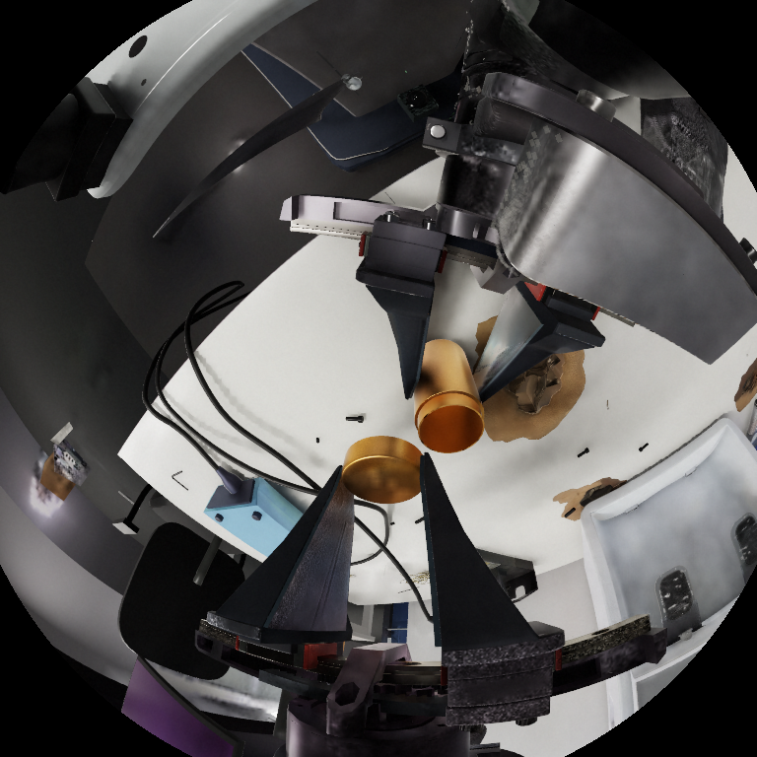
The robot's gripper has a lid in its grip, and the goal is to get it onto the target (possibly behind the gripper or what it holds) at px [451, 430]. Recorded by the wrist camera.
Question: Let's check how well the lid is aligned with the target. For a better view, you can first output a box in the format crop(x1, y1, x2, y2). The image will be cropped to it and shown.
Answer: crop(210, 280, 530, 600)
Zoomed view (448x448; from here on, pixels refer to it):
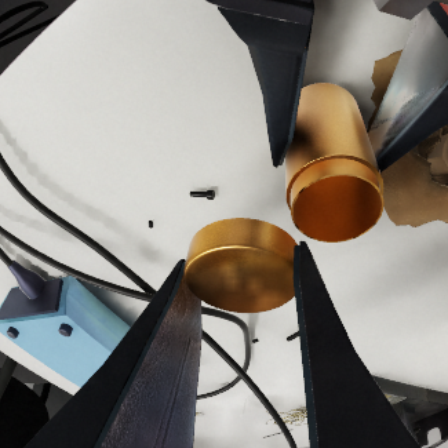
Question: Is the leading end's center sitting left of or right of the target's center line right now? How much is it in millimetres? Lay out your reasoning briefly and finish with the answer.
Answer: Leading end at (244, 256), target at (337, 210)
Gap along the axis ≈ 16.4 mm
Pushed straight on, it lands at (247, 218)
Its miss has a component of 90.5 px left
Scale that way ≈ 3.09 px/mm
Offset = 90.5 / 3.09 = 29.3 mm
Answer: left, 29.3 mm
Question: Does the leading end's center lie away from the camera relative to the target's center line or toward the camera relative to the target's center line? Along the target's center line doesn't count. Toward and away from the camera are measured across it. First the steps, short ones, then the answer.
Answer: Leading end at (244, 256), target at (337, 210)
Gap along the axis ≈ 16.4 mm
Pushed straight on, it lands at (247, 218)
Its miss has a component of 4.3 px away from the camera
Scale that way ≈ 2.22 px/mm
Offset = 4.3 / 2.22 = 1.9 mm
Answer: away
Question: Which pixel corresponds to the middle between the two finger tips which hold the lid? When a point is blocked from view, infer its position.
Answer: (243, 253)
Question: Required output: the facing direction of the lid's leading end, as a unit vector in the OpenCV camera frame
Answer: [0.09, -0.55, 0.83]
